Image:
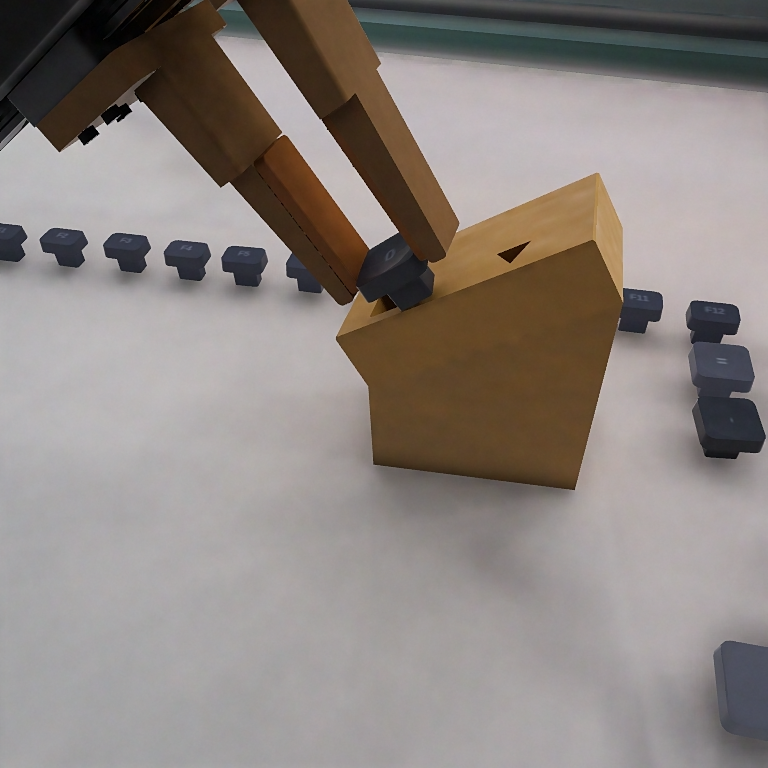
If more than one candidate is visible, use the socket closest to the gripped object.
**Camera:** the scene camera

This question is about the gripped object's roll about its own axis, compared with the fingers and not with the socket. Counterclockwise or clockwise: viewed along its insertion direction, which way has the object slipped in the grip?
It has slipped counterclockwise in the grip.
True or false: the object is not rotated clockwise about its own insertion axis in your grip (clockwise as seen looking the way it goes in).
True
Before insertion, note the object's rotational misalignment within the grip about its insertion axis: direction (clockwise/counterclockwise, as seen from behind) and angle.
Counterclockwise, 7°
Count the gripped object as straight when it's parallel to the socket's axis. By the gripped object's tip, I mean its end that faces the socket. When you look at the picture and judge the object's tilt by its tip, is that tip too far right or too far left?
The tip is too far right.
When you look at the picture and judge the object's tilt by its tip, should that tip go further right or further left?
The tip should go further left.
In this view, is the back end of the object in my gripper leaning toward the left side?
Yes
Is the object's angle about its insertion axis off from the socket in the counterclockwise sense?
Yes.
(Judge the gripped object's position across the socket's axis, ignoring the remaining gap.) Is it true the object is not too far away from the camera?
Yes
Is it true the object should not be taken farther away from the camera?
No
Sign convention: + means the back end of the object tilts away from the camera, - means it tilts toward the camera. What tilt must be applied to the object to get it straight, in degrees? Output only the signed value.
+4
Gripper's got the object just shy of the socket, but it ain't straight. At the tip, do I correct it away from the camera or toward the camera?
Toward
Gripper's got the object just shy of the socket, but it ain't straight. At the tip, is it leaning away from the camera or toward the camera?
Away
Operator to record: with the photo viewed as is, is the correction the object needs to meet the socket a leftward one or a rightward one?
Leftward
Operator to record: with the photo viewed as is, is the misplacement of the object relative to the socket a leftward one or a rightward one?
Rightward
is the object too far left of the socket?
no
